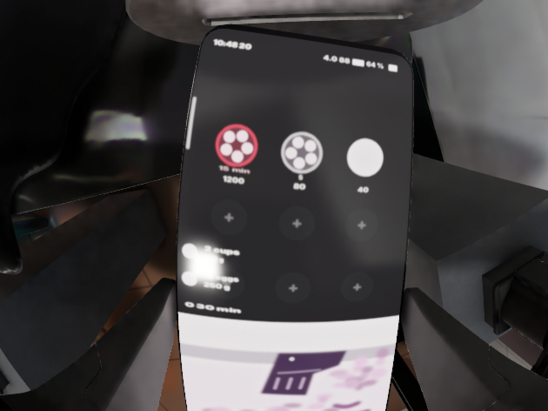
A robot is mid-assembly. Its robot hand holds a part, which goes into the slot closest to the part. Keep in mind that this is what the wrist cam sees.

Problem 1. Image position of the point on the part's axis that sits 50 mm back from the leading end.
[299, 190]
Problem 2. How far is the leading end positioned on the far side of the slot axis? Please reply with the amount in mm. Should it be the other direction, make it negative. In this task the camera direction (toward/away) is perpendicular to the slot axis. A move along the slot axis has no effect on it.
0.1
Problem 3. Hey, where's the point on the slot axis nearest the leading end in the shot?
[312, 37]
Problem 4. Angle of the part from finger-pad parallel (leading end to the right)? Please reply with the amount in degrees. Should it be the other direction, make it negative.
0
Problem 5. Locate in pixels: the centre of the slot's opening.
[311, 17]
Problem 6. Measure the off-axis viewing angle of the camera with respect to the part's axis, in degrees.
66 deg
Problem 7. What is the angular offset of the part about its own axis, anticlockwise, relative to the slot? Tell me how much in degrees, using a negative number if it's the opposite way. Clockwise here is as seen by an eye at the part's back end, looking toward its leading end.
-1
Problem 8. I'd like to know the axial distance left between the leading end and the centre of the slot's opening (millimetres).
7.2 mm
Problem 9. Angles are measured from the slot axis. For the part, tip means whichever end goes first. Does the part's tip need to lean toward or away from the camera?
It needs to lean toward the camera.
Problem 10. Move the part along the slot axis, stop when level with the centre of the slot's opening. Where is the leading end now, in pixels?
[311, 17]
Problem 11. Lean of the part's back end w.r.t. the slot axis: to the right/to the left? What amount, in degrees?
Left, 9 deg
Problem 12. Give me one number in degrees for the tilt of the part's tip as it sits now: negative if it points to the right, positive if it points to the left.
-9°
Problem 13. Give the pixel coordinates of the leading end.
[312, 37]
